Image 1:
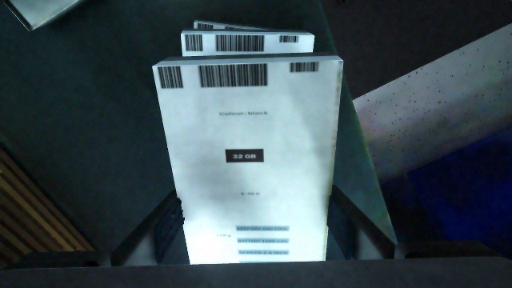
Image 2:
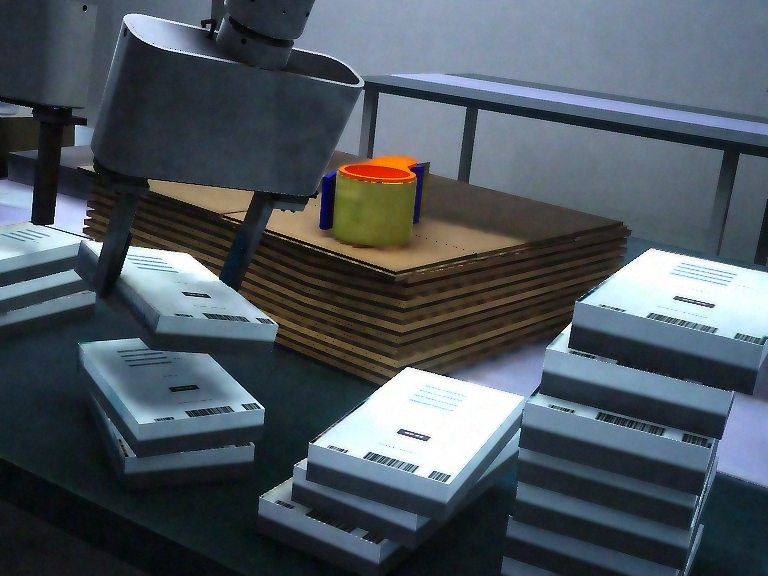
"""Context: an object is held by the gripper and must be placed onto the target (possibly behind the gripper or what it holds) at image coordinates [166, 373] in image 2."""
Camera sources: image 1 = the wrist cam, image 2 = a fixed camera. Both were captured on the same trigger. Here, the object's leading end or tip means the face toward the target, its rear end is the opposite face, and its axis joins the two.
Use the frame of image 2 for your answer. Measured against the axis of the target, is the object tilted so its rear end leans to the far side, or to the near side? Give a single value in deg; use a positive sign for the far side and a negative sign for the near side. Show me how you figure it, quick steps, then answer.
If it were straight, the object would be seen about 71° from end-on
It's seen about 73° from end-on
Its rear end leans 73 - 71 = 2° to the far side, so its leading end points to the near side
Answer: 2

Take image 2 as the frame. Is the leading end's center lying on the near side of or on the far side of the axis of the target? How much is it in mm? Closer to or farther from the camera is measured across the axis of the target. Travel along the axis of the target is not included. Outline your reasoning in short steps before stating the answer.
Image 2: leading end at [167, 312], target at [166, 373]
Image 1: leading end at [255, 176], target at [247, 138]
Let g be the gap along the axis, d the offset away from image 2's camera, and s the offset to the right in image 2
s ≈ -1.1 mm
In image 2 it looks 43.6 mm out along the axis: 0.93 g + 0.37 d = 43.6
In image 1 it looks 24.9 mm out along the axis: 0.48 g + 0.74 d - 0.47 s = 24.9
Solving: g = 45.5 mm, d = 3.4 mm
Answer: 3.4 mm to the far side

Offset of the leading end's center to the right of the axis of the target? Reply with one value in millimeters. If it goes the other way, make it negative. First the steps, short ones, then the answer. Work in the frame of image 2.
Leading end at [167, 312], target at [166, 373]
Gap along the axis ≈ 45.7 mm
Pushed straight on, it lands at [164, 371]
Its miss has a component of 1.5 px left
Scale that way ≈ 1.41 px/mm
Offset = 1.5 / 1.41 = 1.1 mm
Answer: -1.1

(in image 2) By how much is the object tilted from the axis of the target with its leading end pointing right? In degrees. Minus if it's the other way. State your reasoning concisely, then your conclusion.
Leading end at [167, 312]
20 mm back along its center line: [174, 285]
If it were straight, that would be at [168, 285]
The difference has a component of 5.4 px right
At about 1.45 px/mm, that's 5.4 / 1.45 = 3.7 mm
Its rear end leans asin(3.7 / 20) = 11° that way, so its leading end points left
Answer: -11

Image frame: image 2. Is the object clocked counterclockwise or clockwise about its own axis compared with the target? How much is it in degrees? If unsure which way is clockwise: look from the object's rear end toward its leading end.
4° counterclockwise

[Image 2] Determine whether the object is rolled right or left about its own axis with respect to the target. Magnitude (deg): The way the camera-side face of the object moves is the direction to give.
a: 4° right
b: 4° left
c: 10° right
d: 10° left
a
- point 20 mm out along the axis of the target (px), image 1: [250, 151]
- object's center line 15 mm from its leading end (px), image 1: [254, 190]
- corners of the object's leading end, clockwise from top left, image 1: [168, 56], [333, 51], [317, 262], [202, 261]
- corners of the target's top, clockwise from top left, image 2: [76, 342], [187, 333], [265, 408], [138, 424]
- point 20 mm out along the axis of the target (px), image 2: [167, 347]
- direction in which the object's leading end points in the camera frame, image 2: [-0.28, 0.93, 0.22]
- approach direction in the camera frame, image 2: [-0.10, 0.95, 0.28]
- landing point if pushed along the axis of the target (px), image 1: [247, 142]
